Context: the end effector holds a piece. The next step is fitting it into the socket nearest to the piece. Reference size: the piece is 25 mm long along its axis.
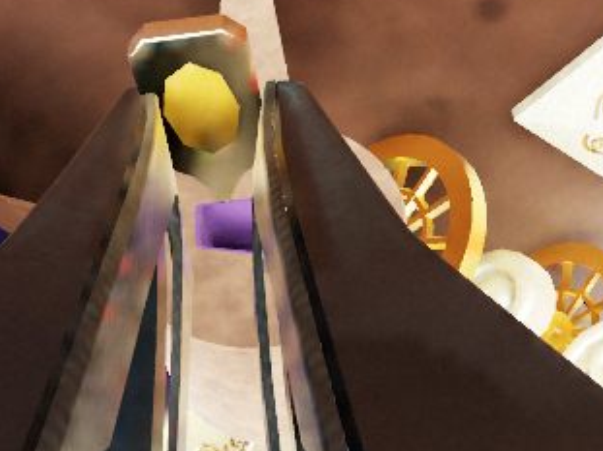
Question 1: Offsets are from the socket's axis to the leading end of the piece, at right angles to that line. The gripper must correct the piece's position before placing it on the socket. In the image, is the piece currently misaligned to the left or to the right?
To the left
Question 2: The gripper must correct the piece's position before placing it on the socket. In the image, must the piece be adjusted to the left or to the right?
To the right
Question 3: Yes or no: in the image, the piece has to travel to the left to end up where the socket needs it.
No
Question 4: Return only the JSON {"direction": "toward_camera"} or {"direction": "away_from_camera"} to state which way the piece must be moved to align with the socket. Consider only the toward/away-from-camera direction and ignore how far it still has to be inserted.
{"direction": "away_from_camera"}
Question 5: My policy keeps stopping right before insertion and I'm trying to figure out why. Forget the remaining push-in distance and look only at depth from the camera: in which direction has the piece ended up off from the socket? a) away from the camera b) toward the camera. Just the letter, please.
b
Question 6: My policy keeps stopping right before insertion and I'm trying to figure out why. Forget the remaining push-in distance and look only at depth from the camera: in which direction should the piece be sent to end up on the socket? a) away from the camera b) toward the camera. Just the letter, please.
a
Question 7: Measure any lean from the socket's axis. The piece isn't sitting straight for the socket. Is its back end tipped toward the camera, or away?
Away
